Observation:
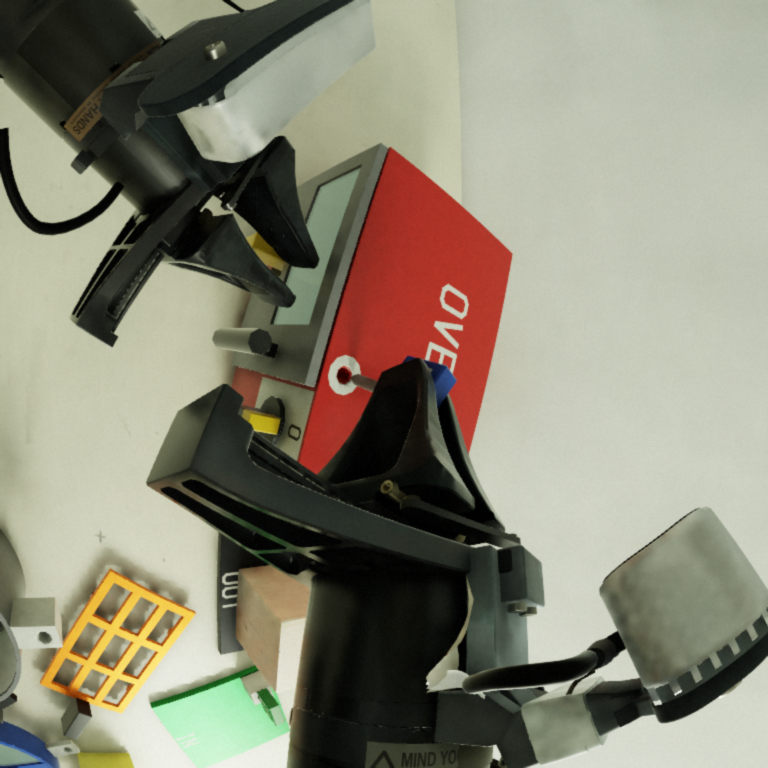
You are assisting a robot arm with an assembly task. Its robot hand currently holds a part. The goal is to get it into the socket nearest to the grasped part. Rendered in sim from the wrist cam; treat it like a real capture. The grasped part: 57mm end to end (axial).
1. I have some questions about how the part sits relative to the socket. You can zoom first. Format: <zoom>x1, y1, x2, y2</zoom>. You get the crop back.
<zoom>300, 330, 400, 430</zoom>
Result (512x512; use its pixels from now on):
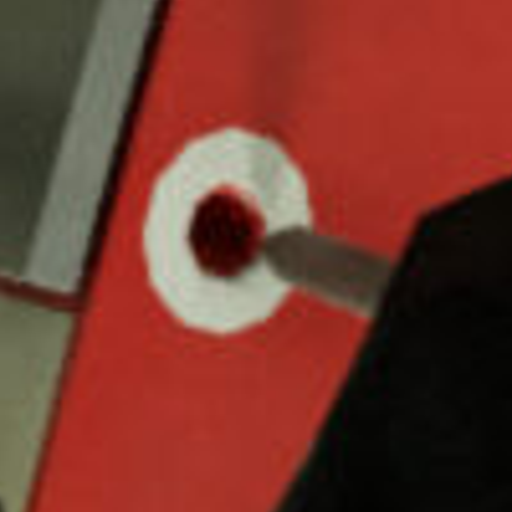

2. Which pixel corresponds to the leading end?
(267, 244)

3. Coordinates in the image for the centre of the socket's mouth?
(229, 231)

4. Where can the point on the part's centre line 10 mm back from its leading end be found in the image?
(323, 265)

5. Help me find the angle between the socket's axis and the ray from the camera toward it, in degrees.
36 degrees

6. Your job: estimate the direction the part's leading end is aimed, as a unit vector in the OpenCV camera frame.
[-0.60, -0.22, 0.77]

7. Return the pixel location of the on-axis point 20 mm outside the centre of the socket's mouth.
(356, 256)

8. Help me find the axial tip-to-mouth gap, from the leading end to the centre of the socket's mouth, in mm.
1.8 mm

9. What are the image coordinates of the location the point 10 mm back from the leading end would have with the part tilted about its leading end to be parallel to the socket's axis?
(329, 256)

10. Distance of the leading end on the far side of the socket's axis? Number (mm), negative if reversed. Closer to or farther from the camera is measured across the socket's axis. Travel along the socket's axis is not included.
3.5

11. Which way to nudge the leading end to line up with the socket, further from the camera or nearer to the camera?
Nearer

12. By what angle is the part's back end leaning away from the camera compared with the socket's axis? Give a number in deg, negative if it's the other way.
-3

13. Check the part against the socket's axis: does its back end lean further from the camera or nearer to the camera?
Nearer

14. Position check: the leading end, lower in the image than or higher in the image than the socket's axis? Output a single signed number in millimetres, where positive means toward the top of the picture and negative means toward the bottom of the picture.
-0.5

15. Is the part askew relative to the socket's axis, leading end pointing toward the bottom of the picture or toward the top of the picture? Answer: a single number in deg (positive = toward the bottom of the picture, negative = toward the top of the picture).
-6

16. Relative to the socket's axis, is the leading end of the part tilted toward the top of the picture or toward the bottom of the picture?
Up
